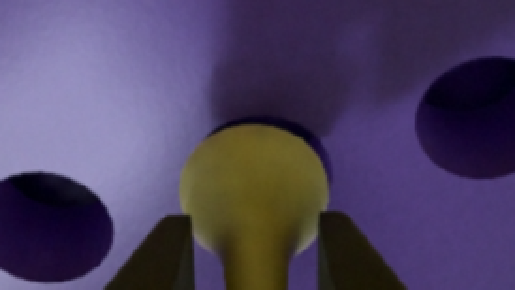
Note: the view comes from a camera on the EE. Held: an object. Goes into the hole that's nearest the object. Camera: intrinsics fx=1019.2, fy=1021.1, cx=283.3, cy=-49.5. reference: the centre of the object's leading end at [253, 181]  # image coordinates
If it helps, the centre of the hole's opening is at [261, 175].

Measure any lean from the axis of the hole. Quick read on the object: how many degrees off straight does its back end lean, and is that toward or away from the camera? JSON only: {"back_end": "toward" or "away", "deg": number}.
{"back_end": "away", "deg": 3}

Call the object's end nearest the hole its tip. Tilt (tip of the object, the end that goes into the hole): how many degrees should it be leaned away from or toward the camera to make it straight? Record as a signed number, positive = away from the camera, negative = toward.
3°

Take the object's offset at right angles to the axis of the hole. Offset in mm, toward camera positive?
6 mm

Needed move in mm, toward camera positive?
-6 mm
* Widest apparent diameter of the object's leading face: 146 px
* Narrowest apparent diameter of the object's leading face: 112 px
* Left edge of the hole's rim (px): [189, 176]
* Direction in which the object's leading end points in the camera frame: [-0.03, -0.47, 0.88]

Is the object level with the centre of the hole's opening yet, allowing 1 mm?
No
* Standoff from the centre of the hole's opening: 9 mm
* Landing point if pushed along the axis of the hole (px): [253, 139]
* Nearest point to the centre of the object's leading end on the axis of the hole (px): [261, 219]
